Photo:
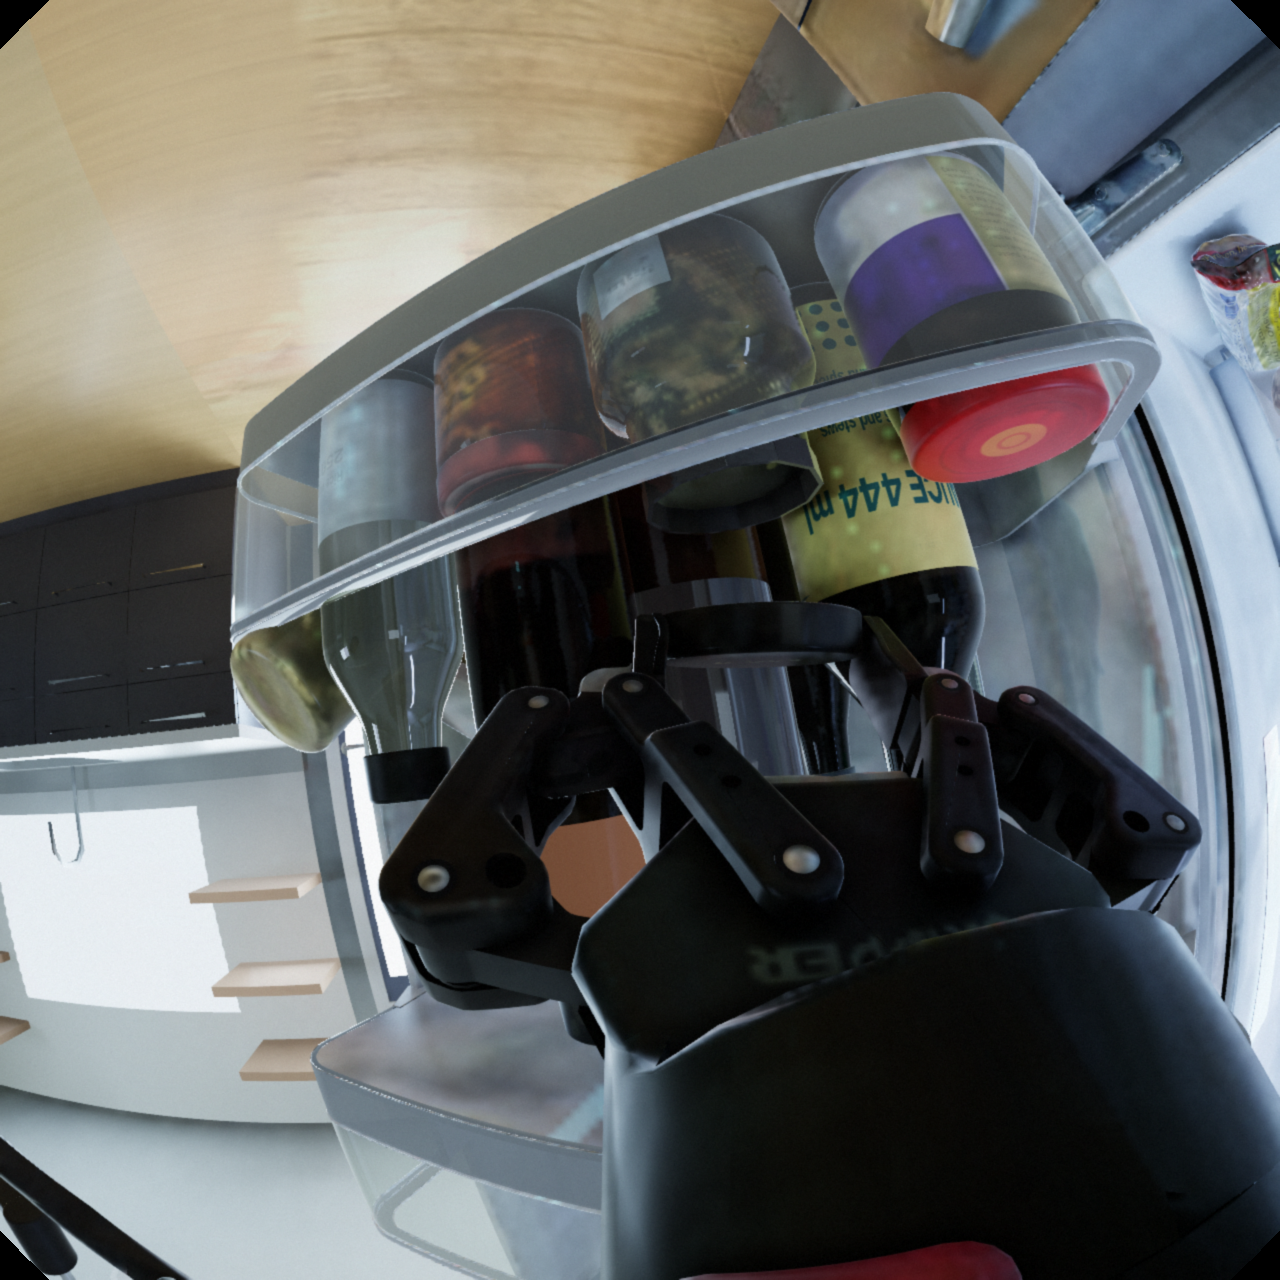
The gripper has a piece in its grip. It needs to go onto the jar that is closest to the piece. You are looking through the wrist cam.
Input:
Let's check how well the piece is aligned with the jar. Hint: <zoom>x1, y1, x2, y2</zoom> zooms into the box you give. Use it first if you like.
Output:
<zoom>510, 360, 890, 740</zoom>
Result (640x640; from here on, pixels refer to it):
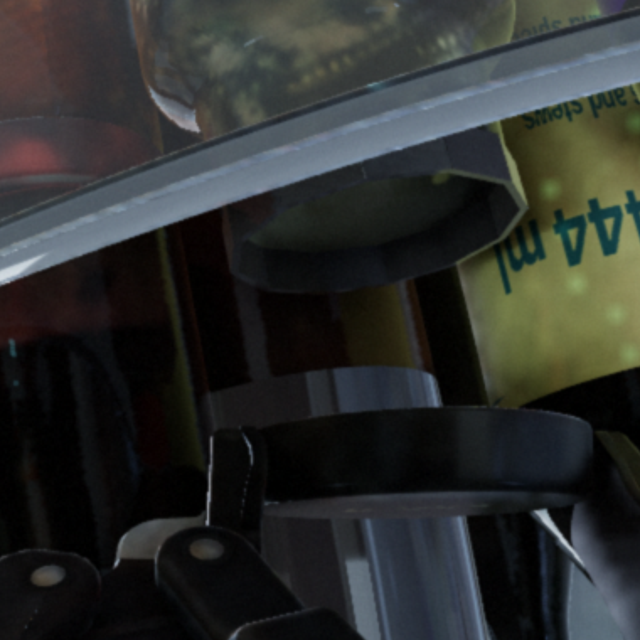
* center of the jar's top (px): [379, 240]
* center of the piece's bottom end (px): [417, 436]
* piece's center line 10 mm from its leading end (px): [419, 495]
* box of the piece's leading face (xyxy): [244, 405, 592, 458]
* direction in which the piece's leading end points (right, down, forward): [-0.01, -0.99, 0.11]
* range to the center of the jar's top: 17.5 cm
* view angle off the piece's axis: 82°
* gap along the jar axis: 0.0335 m
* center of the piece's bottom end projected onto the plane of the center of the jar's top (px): [379, 251]
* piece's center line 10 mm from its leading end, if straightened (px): [428, 494]

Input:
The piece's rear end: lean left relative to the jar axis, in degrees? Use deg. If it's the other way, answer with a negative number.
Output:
+9

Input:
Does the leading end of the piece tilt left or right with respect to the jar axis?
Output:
right

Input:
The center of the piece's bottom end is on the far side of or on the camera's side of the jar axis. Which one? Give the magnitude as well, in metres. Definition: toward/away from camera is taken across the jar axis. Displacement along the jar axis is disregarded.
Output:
far side, 0.0054 m

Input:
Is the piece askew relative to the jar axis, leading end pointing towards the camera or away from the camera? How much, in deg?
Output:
towards, 1°
